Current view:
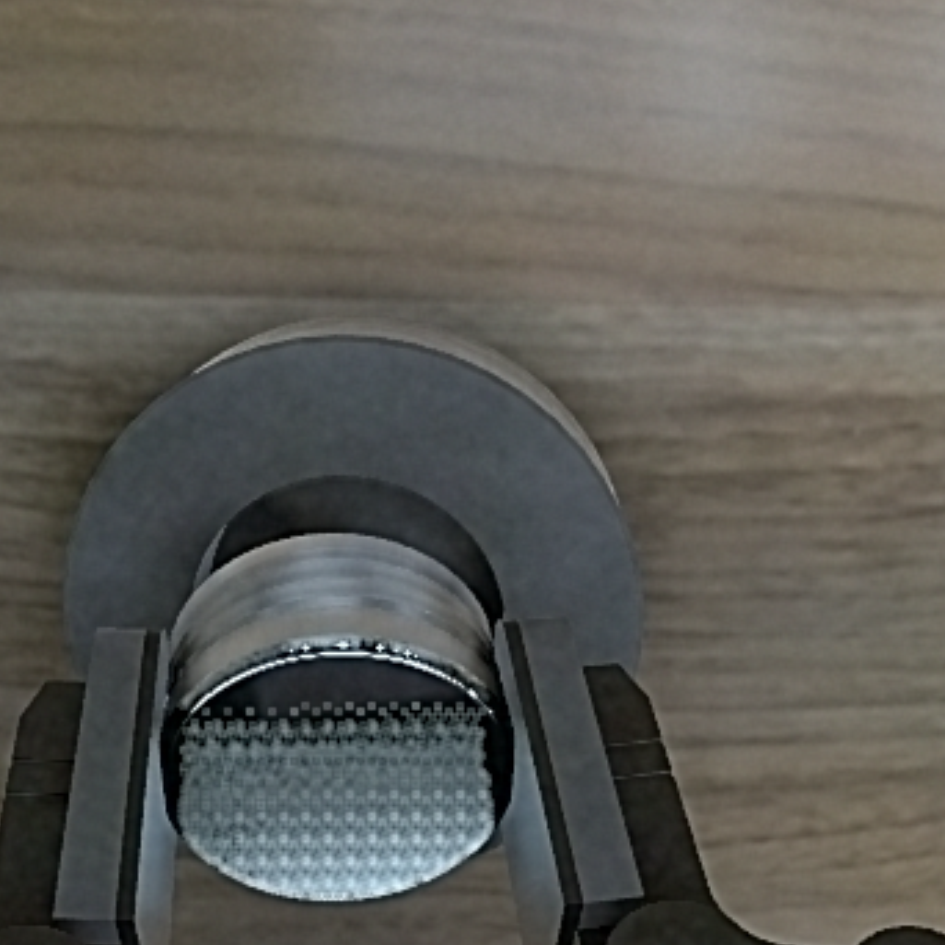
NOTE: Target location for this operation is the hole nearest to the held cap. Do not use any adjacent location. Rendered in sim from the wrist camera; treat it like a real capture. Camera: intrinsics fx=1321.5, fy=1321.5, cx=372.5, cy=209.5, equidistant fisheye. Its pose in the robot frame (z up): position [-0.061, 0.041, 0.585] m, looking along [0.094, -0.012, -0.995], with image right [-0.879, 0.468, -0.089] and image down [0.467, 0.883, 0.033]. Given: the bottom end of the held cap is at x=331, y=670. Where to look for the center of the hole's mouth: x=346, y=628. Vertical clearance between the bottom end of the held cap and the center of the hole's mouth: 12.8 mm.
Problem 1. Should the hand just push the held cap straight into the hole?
Not yet. Tilt the held cap's tail end 13° left and 13° toward the camera, pivoting on its leading end. Then slide it straight in.
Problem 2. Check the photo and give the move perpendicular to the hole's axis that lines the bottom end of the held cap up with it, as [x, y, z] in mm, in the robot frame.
[-0.3, -0.2, 0.0]
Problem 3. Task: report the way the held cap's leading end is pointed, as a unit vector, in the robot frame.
[0.00, -0.31, -0.95]
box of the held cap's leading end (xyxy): [167, 533, 493, 788]
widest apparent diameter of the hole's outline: 317 px
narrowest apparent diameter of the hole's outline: 290 px
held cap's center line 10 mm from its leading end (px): x=335, y=729
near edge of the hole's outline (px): x=392, y=483
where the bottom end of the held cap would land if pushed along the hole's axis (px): x=344, y=630
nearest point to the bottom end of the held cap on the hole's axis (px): x=333, y=668
